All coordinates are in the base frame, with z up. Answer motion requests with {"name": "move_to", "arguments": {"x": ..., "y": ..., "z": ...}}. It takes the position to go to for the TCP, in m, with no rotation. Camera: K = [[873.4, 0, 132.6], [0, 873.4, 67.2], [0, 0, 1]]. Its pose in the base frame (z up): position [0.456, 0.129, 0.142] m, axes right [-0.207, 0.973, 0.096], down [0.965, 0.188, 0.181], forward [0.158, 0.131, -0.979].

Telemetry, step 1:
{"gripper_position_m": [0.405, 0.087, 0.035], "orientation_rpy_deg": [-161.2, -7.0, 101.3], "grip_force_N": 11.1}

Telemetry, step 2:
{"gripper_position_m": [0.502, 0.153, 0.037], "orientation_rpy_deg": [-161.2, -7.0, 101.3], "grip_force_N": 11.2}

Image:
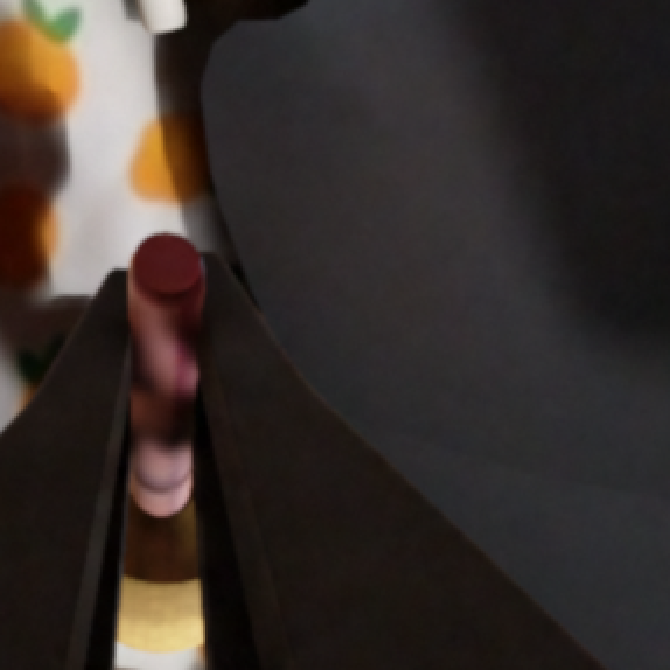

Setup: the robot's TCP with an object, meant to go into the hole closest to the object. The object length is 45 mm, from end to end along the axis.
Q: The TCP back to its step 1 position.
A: {"name": "move_to", "arguments": {"x": 0.405, "y": 0.087, "z": 0.035}}
